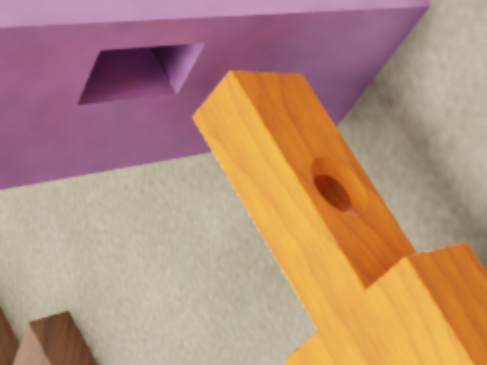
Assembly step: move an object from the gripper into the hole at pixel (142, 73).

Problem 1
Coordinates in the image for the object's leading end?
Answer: (247, 94)
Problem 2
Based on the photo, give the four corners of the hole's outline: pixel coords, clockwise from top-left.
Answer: (100, 50), (205, 42), (178, 93), (76, 105)
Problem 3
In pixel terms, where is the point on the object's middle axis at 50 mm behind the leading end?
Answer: (400, 342)
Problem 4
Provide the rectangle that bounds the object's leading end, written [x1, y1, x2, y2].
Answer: [190, 69, 302, 116]
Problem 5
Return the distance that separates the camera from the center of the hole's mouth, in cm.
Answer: 14.7 cm
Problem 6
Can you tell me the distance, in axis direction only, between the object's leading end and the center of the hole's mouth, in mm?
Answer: 7.1 mm
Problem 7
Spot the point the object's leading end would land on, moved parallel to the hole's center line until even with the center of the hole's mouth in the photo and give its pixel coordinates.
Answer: (228, 62)
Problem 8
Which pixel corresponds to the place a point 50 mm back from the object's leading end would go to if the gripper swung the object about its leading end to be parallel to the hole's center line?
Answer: (397, 343)
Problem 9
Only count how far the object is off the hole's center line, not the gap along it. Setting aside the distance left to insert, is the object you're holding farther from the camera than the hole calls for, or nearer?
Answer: Farther
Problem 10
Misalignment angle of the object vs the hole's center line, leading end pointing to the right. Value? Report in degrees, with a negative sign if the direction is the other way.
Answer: -1
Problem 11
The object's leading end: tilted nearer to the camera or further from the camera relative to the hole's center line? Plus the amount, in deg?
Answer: 0°
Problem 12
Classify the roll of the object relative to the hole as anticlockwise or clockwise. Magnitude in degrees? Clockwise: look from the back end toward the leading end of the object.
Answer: Clockwise, 11°
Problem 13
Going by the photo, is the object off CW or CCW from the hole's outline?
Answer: It's off 11° CW.
